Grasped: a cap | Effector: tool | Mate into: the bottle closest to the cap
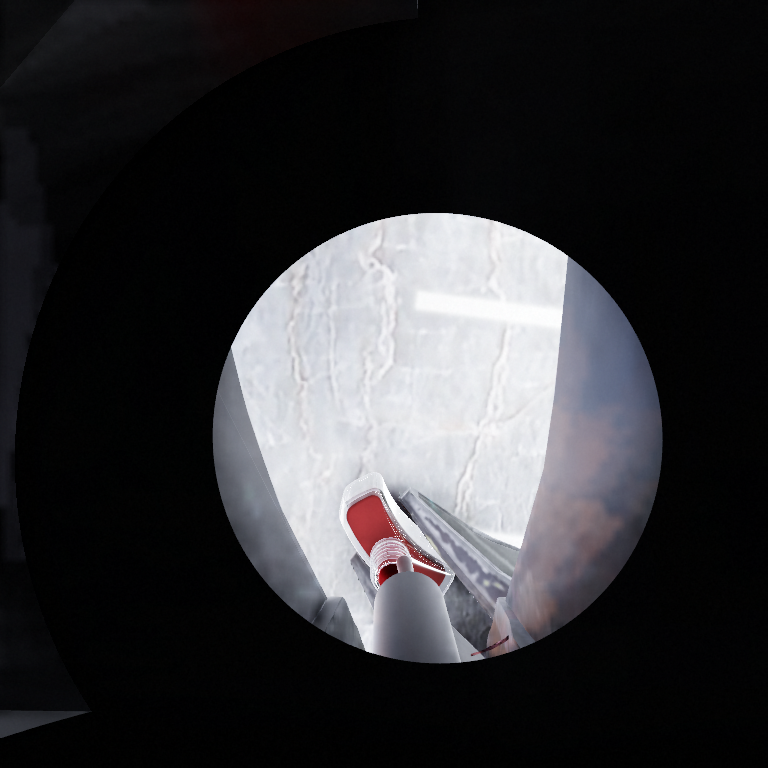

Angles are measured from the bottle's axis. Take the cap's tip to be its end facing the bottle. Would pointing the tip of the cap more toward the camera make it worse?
No
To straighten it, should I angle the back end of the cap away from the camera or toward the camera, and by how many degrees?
Away from the camera, 2 degrees
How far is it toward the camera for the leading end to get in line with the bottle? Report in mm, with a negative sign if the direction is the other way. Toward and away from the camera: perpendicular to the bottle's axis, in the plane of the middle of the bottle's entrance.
-4.9
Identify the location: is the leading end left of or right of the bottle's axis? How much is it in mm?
Right, 3.3 mm
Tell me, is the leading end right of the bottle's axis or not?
Yes
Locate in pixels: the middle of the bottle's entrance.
(392, 577)
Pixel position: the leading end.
(403, 560)
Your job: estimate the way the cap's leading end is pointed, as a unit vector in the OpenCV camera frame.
[0.00, -0.02, 1.00]
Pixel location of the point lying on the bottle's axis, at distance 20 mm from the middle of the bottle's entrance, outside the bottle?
(393, 617)
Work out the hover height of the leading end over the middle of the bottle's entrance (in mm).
1.2 mm
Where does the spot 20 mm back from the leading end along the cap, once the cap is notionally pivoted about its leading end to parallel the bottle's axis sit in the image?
(407, 597)
